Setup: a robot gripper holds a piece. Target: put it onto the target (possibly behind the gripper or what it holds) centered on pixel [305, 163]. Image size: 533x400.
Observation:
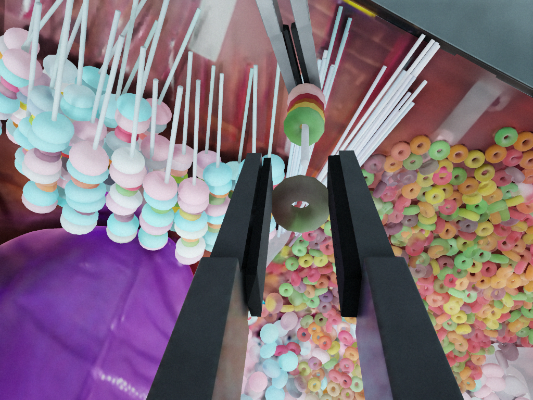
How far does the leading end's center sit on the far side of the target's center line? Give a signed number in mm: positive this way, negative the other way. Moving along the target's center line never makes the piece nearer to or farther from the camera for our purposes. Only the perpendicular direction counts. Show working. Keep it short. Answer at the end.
Leading end at (300, 196), target at (305, 163)
Gap along the axis ≈ 29.1 mm
Pushed straight on, it lands at (300, 151)
Its miss has a component of 12.1 px closer to the camera
Scale that way ≈ 2.4 px/mm
Offset = 12.1 / 2.4 = 5.0 mm
So: -5.0

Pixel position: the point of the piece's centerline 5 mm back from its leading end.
(300, 206)

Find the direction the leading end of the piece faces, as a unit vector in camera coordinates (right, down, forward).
[0.07, -0.58, 0.81]

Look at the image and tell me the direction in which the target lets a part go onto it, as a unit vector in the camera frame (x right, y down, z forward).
[0.08, -0.58, 0.81]
